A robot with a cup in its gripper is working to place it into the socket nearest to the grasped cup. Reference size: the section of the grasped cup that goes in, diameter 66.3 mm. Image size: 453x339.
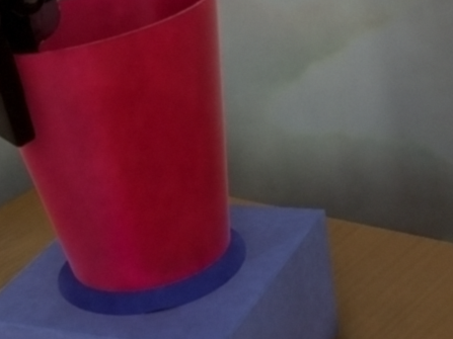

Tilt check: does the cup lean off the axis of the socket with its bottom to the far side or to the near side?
near side

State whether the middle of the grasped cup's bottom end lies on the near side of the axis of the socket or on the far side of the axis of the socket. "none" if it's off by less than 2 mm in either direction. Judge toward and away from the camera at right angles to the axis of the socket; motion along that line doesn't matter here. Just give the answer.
none
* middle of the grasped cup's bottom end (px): (150, 251)
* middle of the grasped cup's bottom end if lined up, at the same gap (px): (148, 253)
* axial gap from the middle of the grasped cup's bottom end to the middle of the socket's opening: 4.0 mm
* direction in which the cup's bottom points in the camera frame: [0.24, 0.86, 0.45]
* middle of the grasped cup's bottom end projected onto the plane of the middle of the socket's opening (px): (152, 261)

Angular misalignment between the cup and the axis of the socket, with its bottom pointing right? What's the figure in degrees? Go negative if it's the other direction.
1
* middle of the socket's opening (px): (150, 262)
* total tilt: 3°
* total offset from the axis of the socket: 1.2 mm
